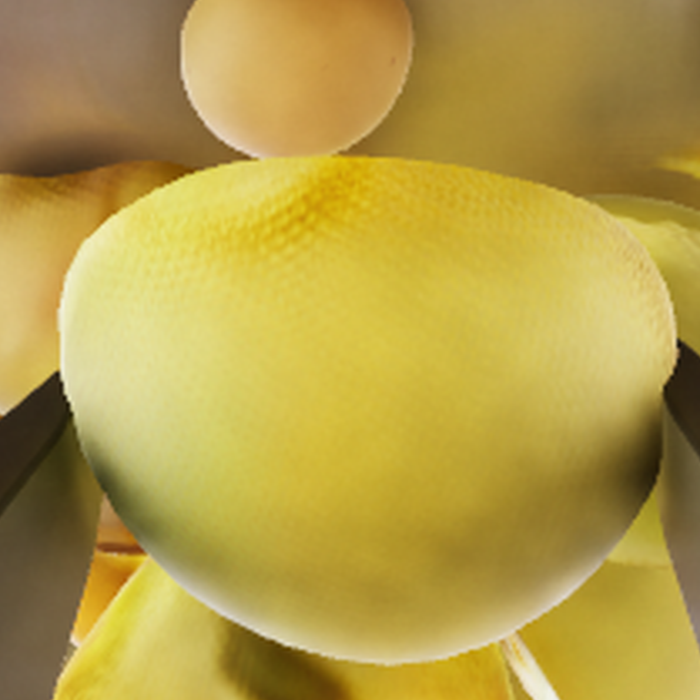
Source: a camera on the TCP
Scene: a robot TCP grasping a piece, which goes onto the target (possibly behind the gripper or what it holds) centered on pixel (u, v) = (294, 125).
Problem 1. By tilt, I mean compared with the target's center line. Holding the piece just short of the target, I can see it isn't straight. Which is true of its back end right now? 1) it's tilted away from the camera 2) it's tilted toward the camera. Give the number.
2
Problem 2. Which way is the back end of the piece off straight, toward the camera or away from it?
Toward the camera, by 5°.
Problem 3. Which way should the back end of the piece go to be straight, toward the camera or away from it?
Away from the camera, by 5°.
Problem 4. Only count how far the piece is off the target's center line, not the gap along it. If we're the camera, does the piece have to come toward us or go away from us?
away from us
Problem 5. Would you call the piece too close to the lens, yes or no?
Yes
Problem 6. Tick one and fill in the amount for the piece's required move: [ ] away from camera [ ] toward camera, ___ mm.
Away from camera, 3.0 mm
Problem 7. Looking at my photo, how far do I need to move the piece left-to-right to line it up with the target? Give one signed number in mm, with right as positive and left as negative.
-7.8 mm
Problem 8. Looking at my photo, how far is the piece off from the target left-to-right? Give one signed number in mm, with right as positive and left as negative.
+7.8 mm
